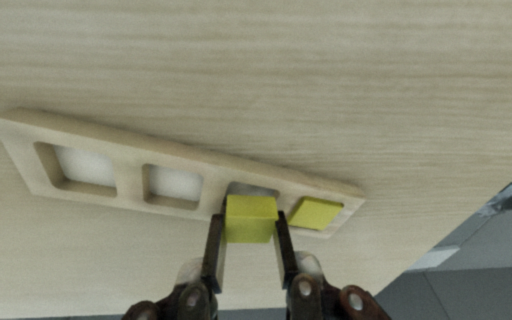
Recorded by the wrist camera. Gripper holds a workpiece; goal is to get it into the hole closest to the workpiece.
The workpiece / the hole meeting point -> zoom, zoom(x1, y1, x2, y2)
zoom(190, 160, 320, 290)
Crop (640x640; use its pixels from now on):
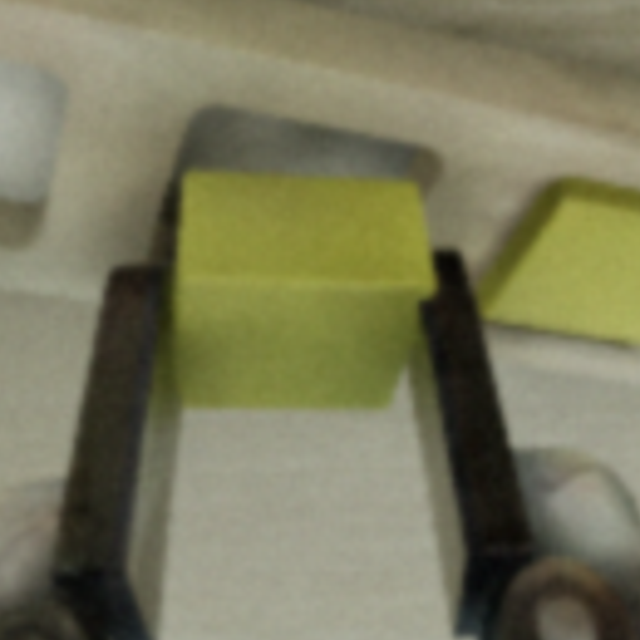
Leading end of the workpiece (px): [289, 242]
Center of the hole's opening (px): [289, 215]
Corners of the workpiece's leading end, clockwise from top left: [184, 165], [419, 177], [377, 305], [175, 300]
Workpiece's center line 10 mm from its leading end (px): [292, 306]
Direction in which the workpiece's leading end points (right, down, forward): [-0.06, -0.63, 0.78]
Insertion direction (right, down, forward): [-0.04, -0.59, 0.81]
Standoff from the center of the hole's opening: 3.2 mm
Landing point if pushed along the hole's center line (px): [289, 224]
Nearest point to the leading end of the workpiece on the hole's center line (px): [289, 233]
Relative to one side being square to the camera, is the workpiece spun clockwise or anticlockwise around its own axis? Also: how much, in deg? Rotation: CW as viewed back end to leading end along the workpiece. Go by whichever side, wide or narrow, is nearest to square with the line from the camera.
8 degrees clockwise
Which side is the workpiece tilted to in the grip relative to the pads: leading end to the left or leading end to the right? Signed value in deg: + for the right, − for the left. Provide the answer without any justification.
0
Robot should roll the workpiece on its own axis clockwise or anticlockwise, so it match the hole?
clockwise
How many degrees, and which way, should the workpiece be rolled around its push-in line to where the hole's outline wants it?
10° clockwise.
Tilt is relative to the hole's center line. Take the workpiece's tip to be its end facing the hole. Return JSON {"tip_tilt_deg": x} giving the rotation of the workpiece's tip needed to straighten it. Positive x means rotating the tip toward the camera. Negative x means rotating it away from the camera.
{"tip_tilt_deg": -3}
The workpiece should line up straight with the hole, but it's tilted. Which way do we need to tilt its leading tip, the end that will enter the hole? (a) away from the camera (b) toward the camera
a
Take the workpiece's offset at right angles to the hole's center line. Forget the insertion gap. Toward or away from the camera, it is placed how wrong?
Too far away from the camera
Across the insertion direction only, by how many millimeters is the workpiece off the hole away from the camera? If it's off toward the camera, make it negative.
+1.9 mm
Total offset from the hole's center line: 1.9 mm
